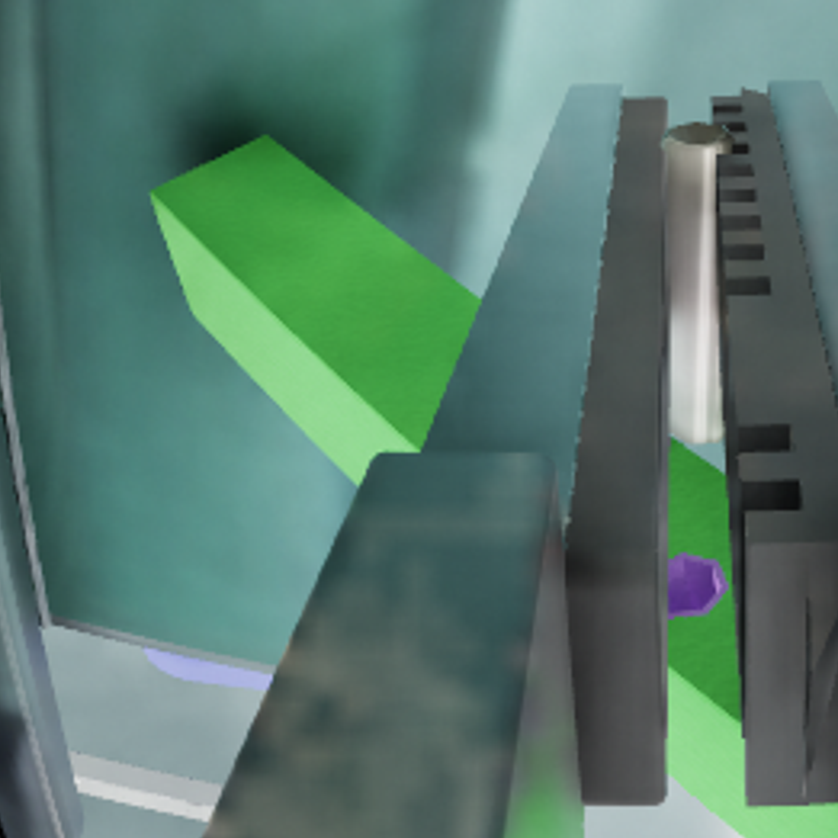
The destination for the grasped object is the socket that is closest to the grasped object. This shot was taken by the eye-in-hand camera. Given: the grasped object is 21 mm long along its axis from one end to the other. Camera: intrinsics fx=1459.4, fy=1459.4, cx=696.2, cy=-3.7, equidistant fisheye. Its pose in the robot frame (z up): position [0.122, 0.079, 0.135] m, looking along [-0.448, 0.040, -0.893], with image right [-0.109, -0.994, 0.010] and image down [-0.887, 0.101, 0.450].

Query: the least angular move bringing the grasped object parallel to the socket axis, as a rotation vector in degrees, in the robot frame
[0, -10, 6]

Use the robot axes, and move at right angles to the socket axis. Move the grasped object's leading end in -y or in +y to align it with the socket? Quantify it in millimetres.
+y, 2.6 mm

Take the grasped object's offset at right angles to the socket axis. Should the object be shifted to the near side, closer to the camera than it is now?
Yes

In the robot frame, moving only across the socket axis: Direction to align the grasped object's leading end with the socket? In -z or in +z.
+z

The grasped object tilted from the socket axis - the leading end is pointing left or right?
Left

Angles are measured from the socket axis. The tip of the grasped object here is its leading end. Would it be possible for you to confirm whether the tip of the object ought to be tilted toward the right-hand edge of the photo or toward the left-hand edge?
It ought to be tilted toward the right-hand edge.

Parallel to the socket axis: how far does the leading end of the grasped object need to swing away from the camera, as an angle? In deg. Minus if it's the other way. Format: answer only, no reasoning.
+9

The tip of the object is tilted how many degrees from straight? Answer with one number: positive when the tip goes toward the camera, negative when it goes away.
+9°

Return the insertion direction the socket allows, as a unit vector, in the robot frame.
[-1.00, 0.00, 0.00]

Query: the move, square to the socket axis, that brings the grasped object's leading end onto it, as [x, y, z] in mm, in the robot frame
[0.0, 2.6, 2.3]

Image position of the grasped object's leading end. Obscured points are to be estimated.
[701, 429]

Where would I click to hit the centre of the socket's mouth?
[684, 585]

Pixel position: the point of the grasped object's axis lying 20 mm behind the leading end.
[697, 148]

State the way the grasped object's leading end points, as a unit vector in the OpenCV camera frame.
[0.01, 0.96, 0.29]

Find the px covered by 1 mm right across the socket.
14.3

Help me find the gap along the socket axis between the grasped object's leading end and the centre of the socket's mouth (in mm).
13.2 mm

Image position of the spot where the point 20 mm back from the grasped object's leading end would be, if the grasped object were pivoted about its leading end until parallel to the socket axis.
[664, 178]

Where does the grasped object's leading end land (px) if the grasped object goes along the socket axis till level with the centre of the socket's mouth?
[721, 559]
